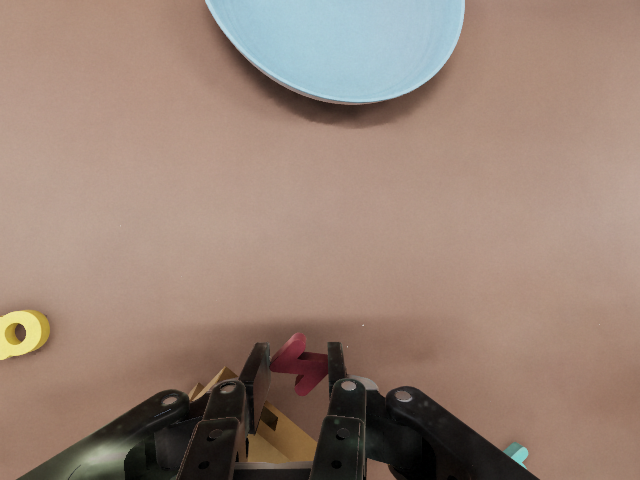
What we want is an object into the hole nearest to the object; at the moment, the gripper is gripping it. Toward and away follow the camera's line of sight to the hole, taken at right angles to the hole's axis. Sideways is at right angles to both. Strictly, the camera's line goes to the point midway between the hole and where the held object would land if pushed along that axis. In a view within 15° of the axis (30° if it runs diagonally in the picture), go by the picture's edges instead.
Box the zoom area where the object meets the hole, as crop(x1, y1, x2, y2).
crop(210, 320, 330, 440)
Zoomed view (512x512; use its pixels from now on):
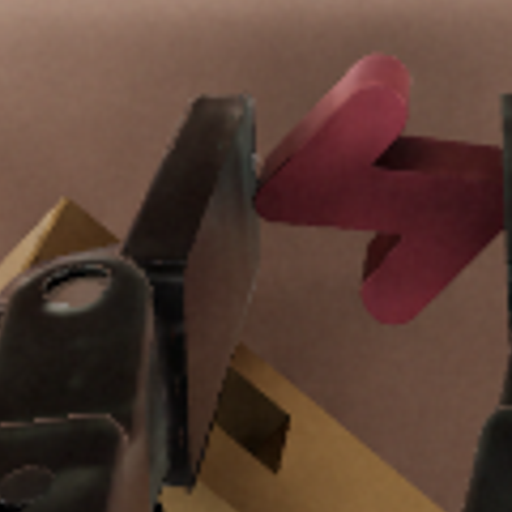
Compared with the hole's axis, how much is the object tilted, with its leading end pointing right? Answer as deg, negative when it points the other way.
1
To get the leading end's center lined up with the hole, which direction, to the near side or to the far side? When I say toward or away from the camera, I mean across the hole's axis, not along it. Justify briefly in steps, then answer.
Leading end at [322, 252], hole at [201, 376]
Gap along the axis ≈ 15.6 mm
Pushed straight in, it lands at [236, 339]
Its miss has a component of 50.9 px to the far side
Scale that way ≈ 5.33 px/mm
Offset = 50.9 / 5.33 = 9.5 mm
=> near side
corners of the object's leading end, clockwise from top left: [256, 173], [396, 290], [391, 334], [244, 212]
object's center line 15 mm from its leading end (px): [407, 165]
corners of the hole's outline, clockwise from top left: [129, 281], [291, 416], [277, 476], [105, 334]
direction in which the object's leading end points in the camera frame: [-0.67, 0.73, 0.12]
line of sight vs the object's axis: 62°
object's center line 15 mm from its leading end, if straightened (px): [407, 166]
